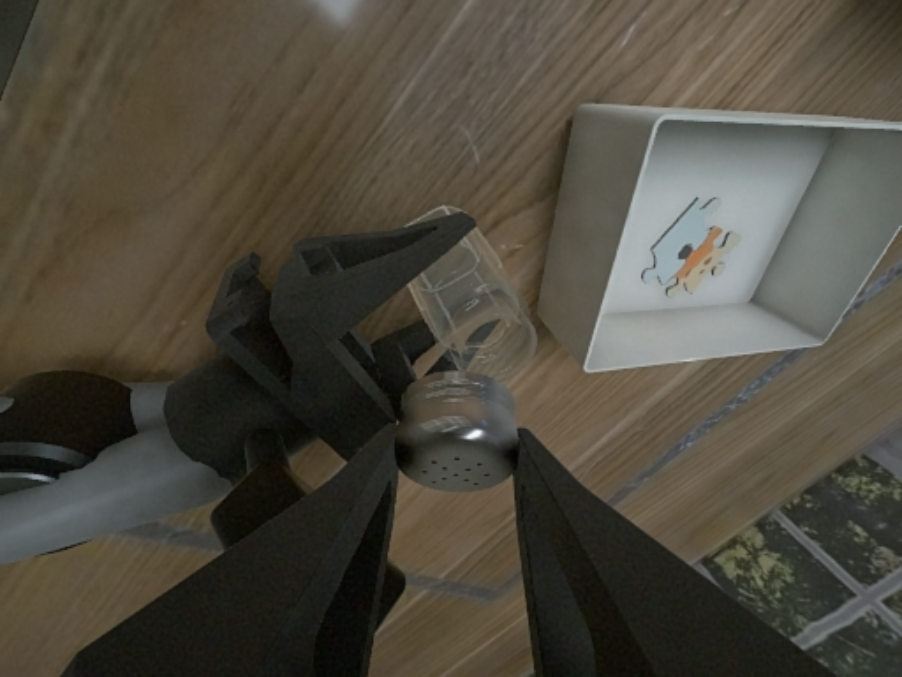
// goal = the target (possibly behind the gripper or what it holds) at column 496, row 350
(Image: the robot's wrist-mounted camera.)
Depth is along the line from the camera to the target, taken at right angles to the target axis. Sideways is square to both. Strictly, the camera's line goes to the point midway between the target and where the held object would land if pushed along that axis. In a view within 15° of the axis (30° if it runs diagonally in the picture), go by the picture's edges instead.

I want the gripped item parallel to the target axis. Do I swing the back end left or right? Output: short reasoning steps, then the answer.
Leading end at (458, 405)
20 mm back along its center line: (456, 470)
If it were straight, that would be at (477, 458)
The difference has a component of 25.4 px left
At about 3.87 px/mm, that's 25.4 / 3.87 = 6.6 mm
Its back end leans asin(6.6 / 20) = 19° that way, so its leading end points right
Answer: right
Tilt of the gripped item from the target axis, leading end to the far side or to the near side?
near side
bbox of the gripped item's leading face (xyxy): [401, 370, 514, 435]
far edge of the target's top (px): (508, 379)
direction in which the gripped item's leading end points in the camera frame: [0.04, -0.73, 0.69]
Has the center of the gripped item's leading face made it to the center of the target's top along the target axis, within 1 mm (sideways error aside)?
no
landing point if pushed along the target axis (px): (441, 362)
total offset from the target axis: 19.5 mm
